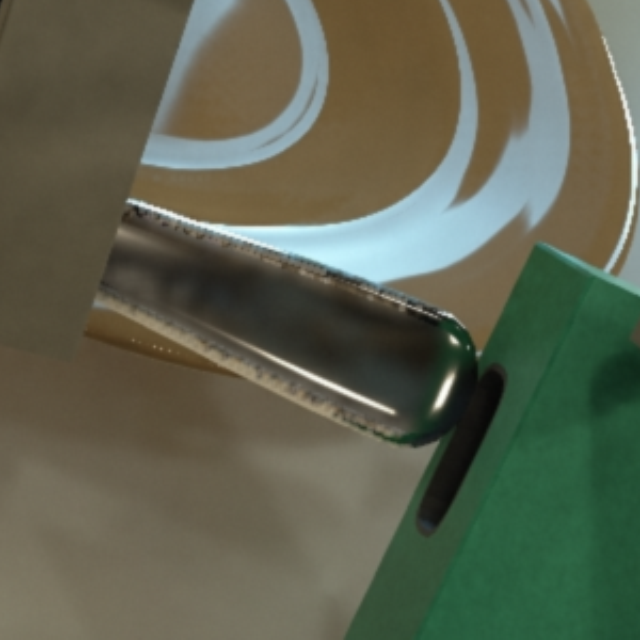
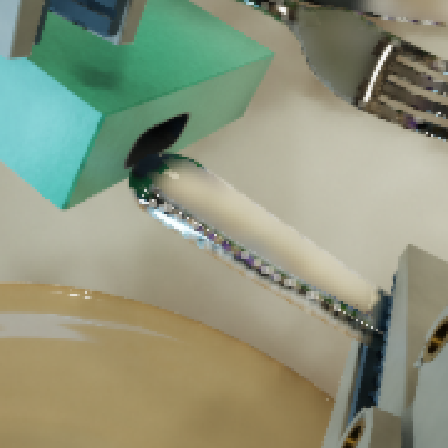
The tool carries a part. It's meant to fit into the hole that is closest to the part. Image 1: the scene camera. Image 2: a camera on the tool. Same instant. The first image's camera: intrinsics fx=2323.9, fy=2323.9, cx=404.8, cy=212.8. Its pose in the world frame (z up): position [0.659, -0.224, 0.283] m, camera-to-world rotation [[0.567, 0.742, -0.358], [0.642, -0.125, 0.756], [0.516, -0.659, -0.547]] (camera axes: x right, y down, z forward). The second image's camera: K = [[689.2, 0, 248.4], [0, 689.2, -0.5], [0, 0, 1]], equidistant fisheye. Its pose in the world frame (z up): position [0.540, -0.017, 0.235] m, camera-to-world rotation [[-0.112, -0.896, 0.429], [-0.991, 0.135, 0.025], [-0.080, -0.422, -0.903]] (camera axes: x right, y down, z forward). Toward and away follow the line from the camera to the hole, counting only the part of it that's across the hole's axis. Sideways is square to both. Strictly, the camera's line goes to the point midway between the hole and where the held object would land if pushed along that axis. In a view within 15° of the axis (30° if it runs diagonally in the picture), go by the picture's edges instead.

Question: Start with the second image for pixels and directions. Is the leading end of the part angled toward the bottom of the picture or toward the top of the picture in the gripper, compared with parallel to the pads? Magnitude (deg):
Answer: 0.2 degrees up
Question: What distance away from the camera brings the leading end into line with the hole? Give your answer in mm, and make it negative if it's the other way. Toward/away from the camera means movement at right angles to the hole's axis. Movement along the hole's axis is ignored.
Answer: +3.4
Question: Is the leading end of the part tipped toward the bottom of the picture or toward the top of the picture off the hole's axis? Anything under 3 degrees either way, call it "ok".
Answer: ok
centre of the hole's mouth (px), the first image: (461, 450)
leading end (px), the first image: (466, 398)
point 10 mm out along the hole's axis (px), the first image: (396, 423)
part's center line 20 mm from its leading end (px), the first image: (335, 343)
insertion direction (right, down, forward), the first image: [0.86, 0.39, 0.34]
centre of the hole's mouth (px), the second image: (159, 138)
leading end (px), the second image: (141, 163)
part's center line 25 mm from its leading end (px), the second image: (243, 234)
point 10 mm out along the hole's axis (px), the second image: (198, 165)
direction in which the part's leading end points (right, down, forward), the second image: [-0.82, -0.49, 0.29]
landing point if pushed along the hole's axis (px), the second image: (137, 161)
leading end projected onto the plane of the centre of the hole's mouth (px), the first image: (472, 401)
